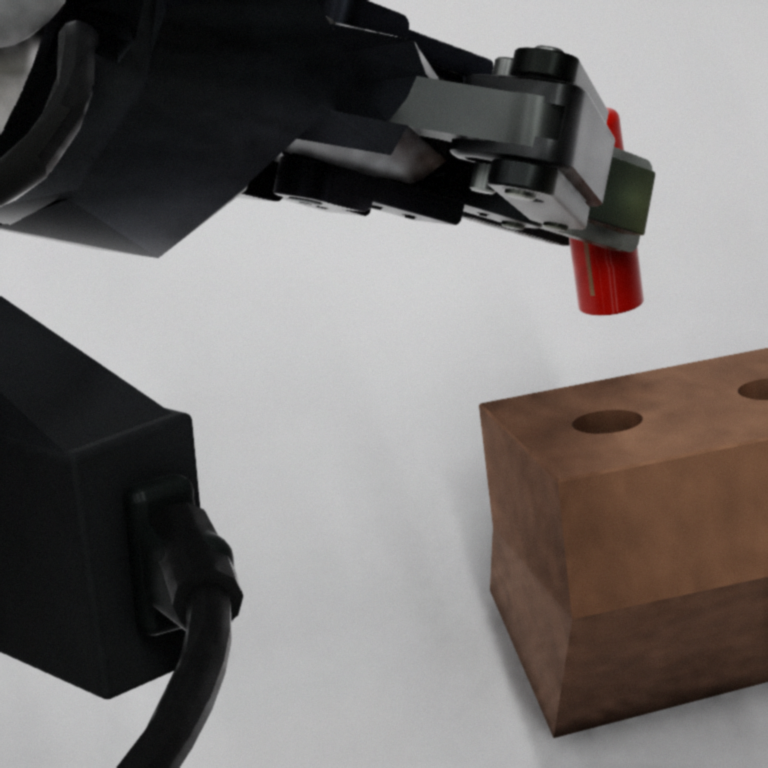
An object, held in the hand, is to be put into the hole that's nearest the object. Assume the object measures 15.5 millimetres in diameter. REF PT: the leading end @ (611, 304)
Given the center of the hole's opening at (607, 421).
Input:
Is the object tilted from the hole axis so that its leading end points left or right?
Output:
right
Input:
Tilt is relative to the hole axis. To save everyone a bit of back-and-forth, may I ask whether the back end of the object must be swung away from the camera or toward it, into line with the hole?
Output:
Away
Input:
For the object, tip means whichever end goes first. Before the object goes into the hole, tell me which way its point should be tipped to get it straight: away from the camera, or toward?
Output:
Toward
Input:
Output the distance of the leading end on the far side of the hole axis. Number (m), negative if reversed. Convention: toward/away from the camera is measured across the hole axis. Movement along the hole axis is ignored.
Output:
0.010
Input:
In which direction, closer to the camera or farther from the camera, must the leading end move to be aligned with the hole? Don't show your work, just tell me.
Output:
closer
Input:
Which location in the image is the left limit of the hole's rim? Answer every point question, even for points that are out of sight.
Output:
(571, 424)
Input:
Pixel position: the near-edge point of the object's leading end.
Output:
(612, 315)
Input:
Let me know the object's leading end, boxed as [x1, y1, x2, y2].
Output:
[578, 293, 644, 316]
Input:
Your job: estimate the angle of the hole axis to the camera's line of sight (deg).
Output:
71
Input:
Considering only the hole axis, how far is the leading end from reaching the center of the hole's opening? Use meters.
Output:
0.025 m
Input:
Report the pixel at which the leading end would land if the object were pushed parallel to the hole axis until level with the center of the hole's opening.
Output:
(620, 406)
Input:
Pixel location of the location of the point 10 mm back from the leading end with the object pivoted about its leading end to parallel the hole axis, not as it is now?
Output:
(607, 263)
